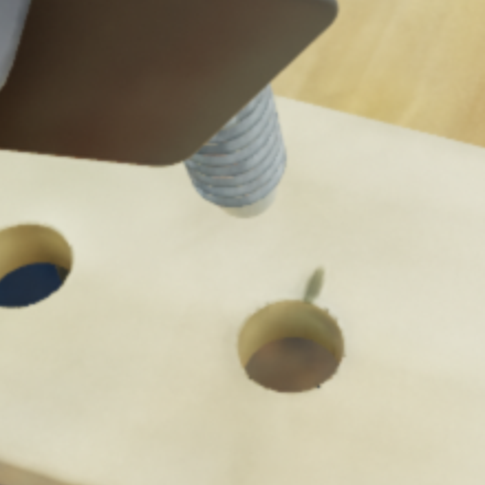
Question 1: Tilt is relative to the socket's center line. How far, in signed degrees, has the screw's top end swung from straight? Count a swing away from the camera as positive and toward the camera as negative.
-12°

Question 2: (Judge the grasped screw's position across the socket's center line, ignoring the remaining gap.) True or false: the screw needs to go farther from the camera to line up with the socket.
False

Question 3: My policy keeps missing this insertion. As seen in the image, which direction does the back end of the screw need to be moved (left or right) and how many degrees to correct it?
Right, 6 degrees

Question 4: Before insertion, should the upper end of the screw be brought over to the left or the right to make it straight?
right

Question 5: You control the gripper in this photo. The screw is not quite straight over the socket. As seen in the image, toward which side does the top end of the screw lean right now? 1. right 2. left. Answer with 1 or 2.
2

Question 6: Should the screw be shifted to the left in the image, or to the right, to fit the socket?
It should be shifted to the right.

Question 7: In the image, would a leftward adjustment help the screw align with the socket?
No

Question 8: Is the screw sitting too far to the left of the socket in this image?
Yes
